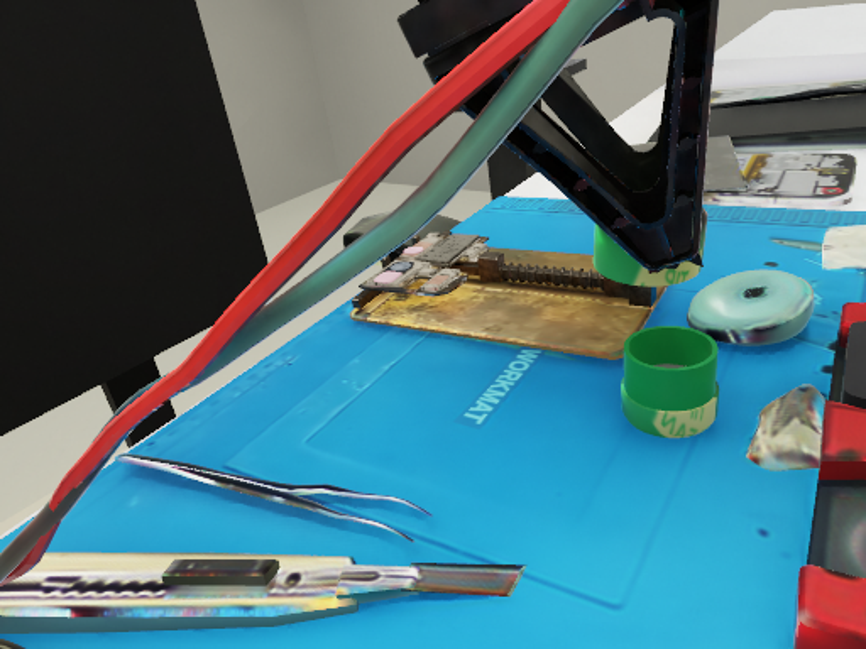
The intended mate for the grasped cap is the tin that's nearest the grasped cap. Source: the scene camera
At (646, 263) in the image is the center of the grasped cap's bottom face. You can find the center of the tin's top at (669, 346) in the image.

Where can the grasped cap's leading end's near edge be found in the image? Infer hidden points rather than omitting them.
(645, 286)

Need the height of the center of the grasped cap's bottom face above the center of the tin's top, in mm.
24

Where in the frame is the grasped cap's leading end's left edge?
(593, 260)

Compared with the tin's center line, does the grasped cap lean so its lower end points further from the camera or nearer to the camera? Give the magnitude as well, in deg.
1.6° further

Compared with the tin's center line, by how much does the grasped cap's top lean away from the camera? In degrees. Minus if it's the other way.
-1.6

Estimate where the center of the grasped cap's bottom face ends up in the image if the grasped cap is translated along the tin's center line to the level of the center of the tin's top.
(646, 336)

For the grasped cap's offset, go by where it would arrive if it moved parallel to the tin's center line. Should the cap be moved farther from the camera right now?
No

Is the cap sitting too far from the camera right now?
Yes

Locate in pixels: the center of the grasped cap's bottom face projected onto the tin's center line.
(671, 271)

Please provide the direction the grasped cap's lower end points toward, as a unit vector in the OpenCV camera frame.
[0.09, 0.86, 0.50]

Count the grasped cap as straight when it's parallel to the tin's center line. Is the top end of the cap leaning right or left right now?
Right

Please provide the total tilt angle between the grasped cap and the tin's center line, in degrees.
4.2
